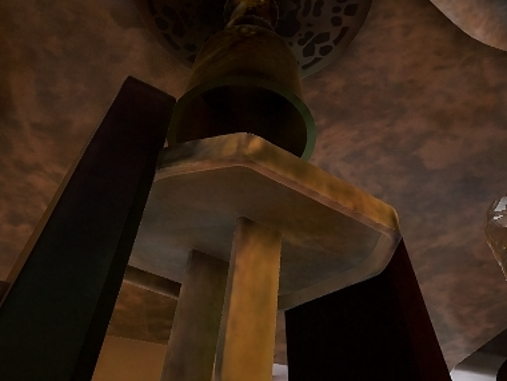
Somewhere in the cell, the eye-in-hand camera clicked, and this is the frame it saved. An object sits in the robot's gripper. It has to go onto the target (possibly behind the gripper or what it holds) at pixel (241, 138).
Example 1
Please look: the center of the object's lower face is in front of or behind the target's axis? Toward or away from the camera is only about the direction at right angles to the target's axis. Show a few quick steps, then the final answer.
Leading end at (234, 232), target at (241, 138)
Gap along the axis ≈ 23.7 mm
Pushed straight on, it lands at (242, 121)
Its miss has a component of 16.9 px toward the viewer
Scale that way ≈ 3.95 px/mm
Offset = 16.9 / 3.95 = 4.3 mm
Answer: In front

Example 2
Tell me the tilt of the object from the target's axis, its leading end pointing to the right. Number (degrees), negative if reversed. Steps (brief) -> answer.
Leading end at (234, 232)
10 mm back along its center line: (221, 314)
If it were straight, that would be at (228, 308)
The difference has a component of 6.6 px to the left
At about 8.48 px/mm, that's 6.6 / 8.48 = 0.8 mm
Its tail end leans asin(0.8 / 10) = 5° that way, so its leading end points to the right
Answer: 5

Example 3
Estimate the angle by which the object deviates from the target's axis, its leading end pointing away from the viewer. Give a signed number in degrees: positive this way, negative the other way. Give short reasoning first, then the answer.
If it were straight, the object would be seen about 55° from end-on
It's seen about 64° from end-on
Its tail end leans 64 - 55 = 9° away from the viewer, so its leading end points toward the viewer
Answer: -9
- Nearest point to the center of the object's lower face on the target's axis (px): (233, 251)
